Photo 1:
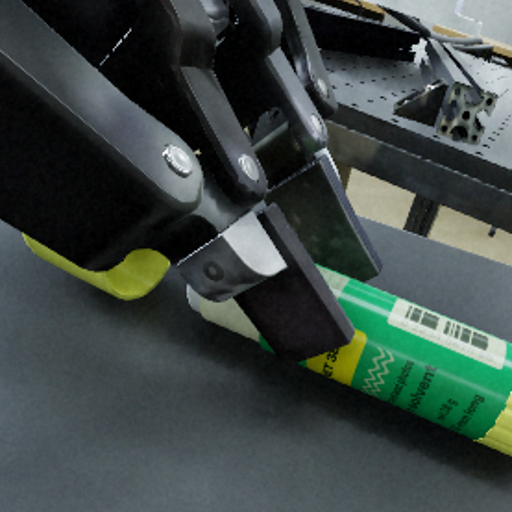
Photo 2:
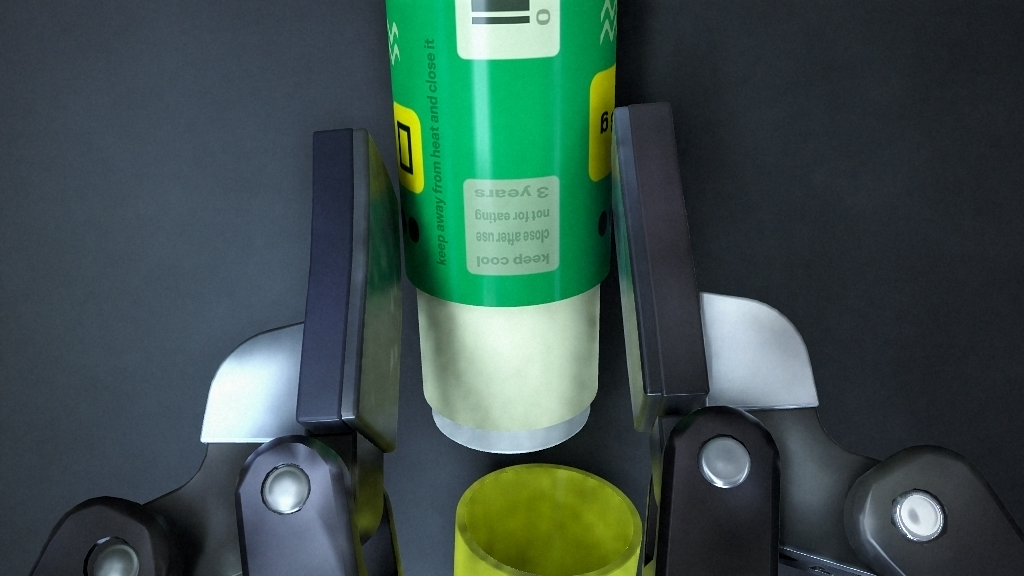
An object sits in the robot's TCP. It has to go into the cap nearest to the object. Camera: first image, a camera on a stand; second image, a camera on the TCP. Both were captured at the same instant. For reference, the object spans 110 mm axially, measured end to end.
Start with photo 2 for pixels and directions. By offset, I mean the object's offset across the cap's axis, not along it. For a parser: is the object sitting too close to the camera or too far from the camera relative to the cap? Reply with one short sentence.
It is too far from the camera.

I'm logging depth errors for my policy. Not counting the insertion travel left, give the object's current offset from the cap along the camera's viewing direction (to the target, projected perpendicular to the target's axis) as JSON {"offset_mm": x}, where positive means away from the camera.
{"offset_mm": 1.3}

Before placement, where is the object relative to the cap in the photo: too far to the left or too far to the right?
It's too far to the left.

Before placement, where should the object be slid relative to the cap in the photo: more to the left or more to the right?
It should be slid more to the right.

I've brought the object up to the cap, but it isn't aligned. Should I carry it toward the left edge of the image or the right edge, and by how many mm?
The right edge, 7.5 mm

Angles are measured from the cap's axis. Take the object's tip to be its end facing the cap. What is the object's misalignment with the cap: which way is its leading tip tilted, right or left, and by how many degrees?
Right, 5 degrees

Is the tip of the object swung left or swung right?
It's swung right.

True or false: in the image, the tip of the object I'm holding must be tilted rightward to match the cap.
False
